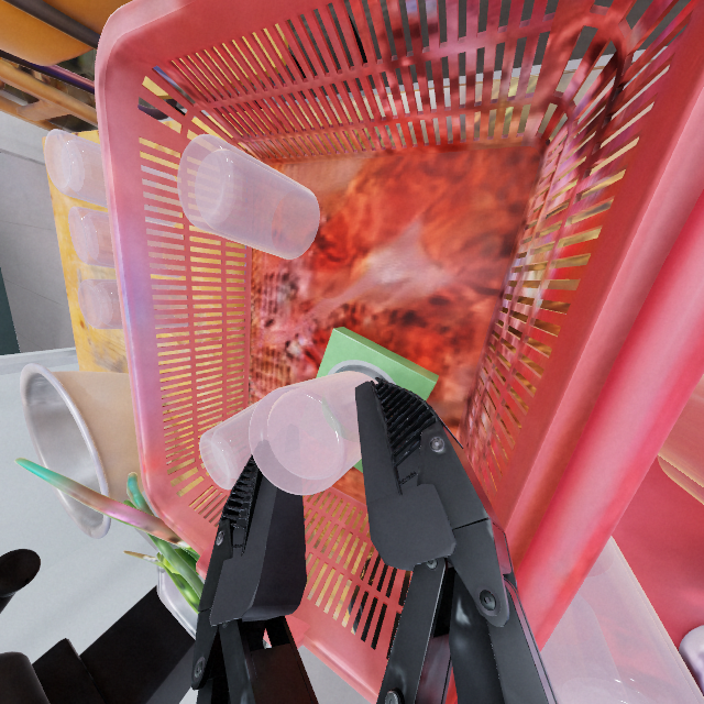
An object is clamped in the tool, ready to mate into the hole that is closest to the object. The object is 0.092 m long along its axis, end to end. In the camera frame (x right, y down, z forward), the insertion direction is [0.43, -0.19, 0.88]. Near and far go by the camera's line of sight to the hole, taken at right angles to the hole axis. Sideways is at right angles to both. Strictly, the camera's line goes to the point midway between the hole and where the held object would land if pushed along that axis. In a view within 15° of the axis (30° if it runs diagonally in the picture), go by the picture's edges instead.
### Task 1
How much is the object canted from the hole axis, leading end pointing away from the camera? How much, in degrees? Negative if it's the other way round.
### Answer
14
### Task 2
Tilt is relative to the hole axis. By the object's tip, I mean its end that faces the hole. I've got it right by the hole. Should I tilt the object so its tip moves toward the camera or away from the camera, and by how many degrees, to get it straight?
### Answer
Tip toward the camera, 14°
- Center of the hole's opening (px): (361, 399)
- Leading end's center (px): (354, 407)
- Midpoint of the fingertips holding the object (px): (324, 402)
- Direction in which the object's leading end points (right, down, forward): [0.34, 0.06, 0.94]
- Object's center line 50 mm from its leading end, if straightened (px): (321, 438)
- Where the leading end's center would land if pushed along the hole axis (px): (362, 399)
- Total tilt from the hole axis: 15°
